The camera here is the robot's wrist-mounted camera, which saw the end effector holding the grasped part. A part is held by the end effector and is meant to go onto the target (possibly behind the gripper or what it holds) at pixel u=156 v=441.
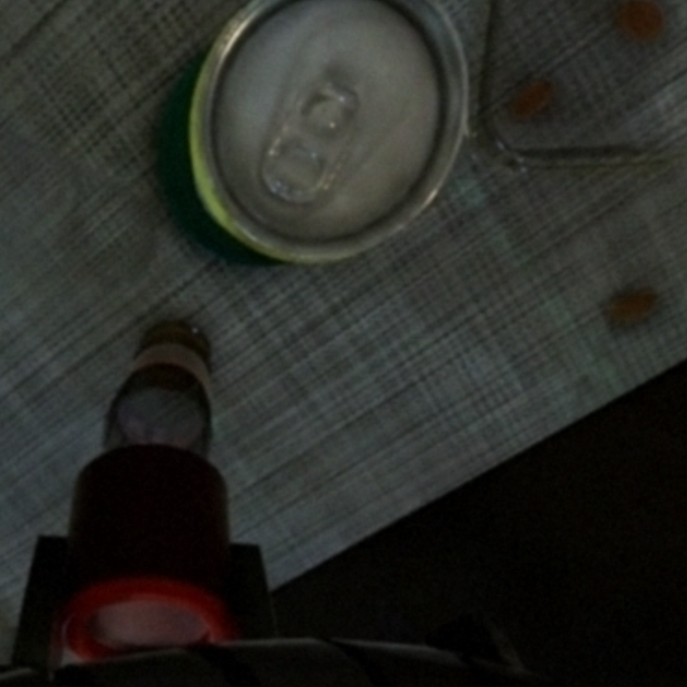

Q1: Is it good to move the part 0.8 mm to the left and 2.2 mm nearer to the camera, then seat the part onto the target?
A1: Not yet. Swing the part's tail end 7 degrees to the left and 25 degrees nearer to the camera, pivoting on its leading end. Then make that move, and guide it straight on.
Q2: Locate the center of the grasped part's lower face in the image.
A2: (149, 499)
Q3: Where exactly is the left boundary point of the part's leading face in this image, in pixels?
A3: (70, 492)
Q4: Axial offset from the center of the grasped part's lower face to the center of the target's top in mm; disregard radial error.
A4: 38.3 mm
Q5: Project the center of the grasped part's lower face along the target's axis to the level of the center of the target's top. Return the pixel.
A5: (158, 448)
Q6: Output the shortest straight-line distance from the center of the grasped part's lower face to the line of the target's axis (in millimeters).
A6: 2.4
